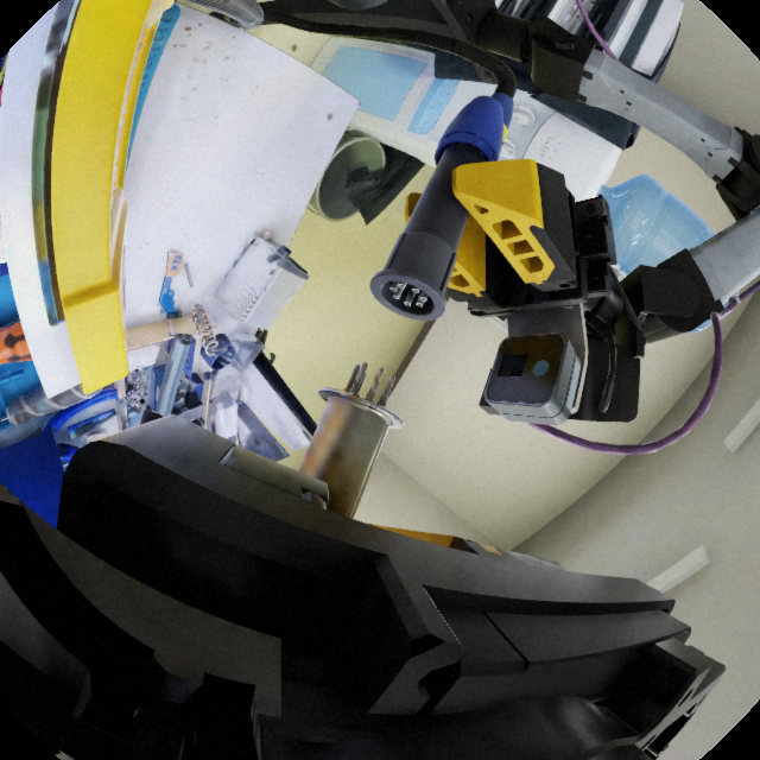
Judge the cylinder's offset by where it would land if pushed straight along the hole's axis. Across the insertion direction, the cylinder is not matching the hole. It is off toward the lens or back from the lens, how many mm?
Toward the lens, 6.6 mm.
